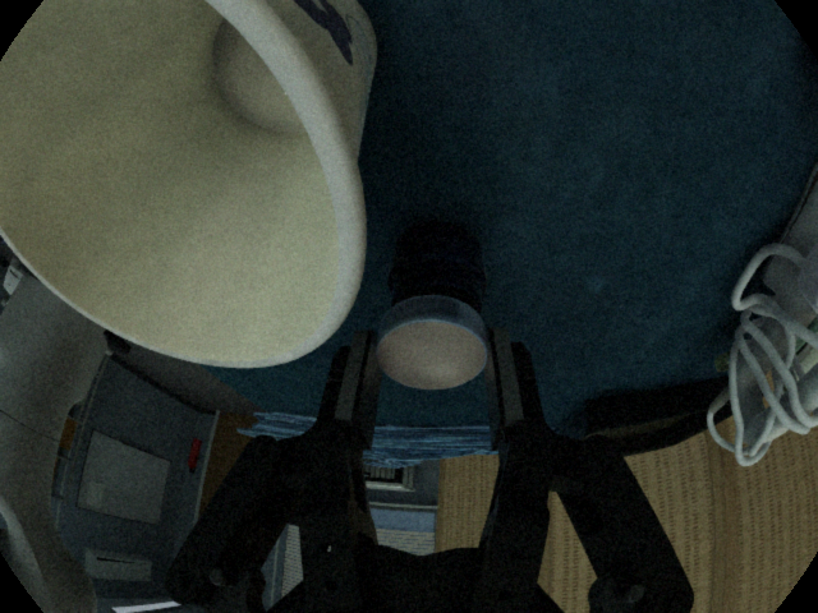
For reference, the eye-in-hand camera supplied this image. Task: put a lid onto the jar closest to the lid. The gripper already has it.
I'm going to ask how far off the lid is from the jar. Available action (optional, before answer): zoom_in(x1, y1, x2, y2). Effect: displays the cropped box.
zoom_in(320, 210, 510, 400)
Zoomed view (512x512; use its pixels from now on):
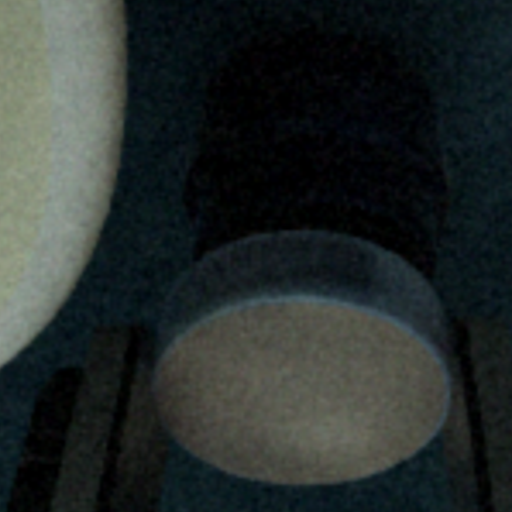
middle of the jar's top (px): [314, 270]
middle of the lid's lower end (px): [302, 337]
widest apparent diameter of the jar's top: 243 px
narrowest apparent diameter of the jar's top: 139 px
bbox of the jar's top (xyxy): [194, 193, 437, 331]
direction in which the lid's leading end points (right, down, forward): [0.06, -0.68, 0.73]
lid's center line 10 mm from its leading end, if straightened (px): [300, 401]
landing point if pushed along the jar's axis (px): [304, 270]
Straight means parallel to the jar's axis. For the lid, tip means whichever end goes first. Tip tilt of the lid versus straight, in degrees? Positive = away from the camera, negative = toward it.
+12.3°
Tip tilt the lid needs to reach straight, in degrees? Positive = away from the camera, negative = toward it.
-12.3°
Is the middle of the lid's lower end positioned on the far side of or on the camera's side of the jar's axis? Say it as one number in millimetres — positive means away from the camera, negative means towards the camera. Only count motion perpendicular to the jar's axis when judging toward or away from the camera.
0.1
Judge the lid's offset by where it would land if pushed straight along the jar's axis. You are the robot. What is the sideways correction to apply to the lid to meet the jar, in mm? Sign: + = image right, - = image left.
+1.6 mm
